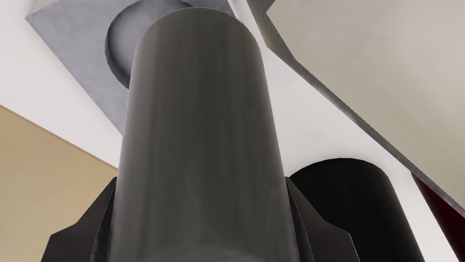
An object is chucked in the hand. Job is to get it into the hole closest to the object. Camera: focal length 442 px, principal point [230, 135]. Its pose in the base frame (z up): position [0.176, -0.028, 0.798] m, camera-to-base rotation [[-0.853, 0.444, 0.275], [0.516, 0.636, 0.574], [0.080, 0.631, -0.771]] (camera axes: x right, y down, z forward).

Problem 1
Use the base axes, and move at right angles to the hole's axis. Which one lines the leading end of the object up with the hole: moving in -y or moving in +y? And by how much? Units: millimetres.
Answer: 3 mm +y
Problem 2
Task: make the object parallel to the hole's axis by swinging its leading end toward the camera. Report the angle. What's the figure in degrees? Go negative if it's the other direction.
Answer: +0.3
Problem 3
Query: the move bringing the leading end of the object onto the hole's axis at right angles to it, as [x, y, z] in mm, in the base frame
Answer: [24.4, 2.6, 0.0]
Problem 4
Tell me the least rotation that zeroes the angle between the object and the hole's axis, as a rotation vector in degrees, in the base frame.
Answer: [-1, 0, 0]
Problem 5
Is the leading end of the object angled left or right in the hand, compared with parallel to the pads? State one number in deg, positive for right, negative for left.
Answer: -1.0
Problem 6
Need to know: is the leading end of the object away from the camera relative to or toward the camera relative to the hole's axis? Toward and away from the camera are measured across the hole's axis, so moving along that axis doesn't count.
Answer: Toward
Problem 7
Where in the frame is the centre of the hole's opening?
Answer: [164, 53]
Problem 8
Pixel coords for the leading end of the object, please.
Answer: [198, 66]
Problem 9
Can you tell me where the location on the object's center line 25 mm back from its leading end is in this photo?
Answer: [199, 95]
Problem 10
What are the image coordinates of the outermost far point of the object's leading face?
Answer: [196, 117]
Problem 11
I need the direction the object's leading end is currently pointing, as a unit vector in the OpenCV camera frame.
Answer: [-0.07, -0.63, 0.78]
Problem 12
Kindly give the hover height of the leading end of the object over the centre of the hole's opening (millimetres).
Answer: 42
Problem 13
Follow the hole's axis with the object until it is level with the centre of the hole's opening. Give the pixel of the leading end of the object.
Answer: [196, 28]
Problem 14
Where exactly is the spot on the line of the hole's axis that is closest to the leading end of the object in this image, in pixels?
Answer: [161, 93]
